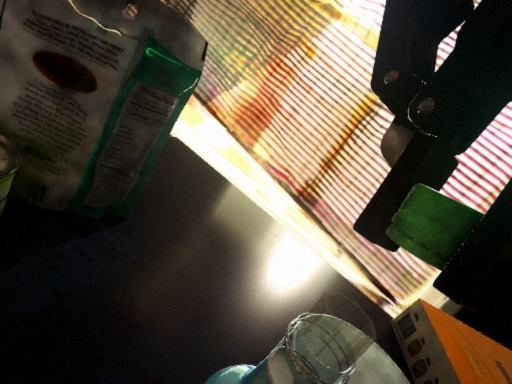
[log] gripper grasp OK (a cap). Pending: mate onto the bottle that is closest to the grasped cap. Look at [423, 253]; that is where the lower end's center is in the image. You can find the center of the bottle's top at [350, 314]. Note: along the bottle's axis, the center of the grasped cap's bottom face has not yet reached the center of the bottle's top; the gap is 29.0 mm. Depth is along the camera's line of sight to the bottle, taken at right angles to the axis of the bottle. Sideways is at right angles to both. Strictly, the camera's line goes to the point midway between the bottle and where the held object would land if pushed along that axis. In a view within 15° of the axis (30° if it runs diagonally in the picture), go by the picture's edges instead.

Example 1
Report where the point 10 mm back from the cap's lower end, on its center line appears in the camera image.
[441, 226]
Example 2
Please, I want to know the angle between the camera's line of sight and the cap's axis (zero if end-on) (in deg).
81.6
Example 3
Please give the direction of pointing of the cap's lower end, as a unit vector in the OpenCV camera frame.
[-0.43, 0.87, 0.22]
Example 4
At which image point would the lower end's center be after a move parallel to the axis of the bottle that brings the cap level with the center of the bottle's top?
[365, 316]
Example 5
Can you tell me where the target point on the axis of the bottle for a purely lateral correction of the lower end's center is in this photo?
[408, 249]
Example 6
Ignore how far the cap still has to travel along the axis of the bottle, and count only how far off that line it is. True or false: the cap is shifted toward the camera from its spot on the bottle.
False
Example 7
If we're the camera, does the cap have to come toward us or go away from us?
toward us
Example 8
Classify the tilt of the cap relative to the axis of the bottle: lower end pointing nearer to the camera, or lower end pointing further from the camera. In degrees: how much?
4.1° nearer
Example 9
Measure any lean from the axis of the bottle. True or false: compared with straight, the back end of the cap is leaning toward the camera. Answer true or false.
false
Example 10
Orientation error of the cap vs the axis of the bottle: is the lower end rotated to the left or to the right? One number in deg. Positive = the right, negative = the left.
8.4
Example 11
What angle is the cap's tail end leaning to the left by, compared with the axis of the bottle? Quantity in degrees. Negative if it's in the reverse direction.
8.4
